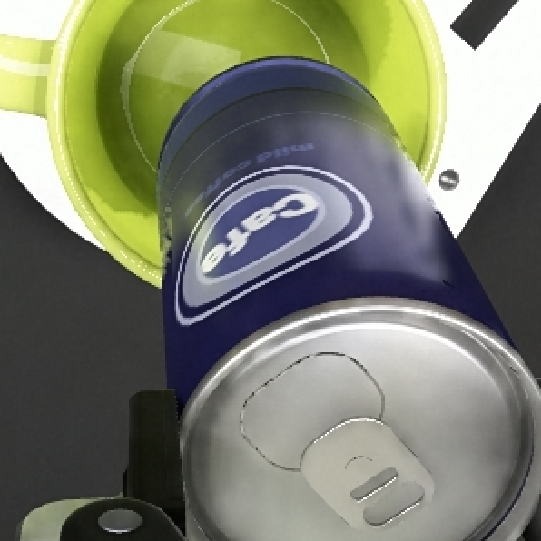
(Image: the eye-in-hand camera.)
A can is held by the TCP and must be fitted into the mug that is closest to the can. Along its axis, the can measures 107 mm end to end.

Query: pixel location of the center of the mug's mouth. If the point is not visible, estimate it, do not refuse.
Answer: [246, 109]

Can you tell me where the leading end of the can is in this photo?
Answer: [277, 174]

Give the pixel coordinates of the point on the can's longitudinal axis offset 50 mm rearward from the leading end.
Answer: [307, 283]

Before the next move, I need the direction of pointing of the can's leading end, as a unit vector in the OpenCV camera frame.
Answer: [-0.03, -0.53, 0.85]

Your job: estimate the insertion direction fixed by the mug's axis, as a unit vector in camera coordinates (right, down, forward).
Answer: [0.02, -0.26, 0.97]

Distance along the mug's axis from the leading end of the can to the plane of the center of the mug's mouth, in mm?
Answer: Hard to tell from nearly end-on: roughly 0 to 21 mm. A side view would help.

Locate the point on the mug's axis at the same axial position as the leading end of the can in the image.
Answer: [248, 111]

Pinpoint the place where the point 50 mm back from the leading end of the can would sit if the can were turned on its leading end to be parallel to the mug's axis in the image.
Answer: [298, 199]

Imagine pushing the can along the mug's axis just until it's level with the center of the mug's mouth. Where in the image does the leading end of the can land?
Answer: [274, 171]

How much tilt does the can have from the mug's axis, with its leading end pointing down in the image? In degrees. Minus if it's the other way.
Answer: -17

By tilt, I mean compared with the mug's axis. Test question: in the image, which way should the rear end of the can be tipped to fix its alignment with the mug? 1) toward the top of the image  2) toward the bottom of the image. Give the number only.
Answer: 1

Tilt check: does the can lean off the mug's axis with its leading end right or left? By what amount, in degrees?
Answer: left, 3°

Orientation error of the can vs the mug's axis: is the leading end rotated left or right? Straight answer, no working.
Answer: left

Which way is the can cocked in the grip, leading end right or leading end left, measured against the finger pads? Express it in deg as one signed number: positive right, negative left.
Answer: 0

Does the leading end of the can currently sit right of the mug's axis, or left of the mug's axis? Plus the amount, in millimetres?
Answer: right, 6 mm

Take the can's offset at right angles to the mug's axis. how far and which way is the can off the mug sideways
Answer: 6 mm right

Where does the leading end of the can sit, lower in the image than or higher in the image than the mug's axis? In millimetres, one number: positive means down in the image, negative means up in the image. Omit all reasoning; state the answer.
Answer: +13

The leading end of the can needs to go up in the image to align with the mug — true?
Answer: yes
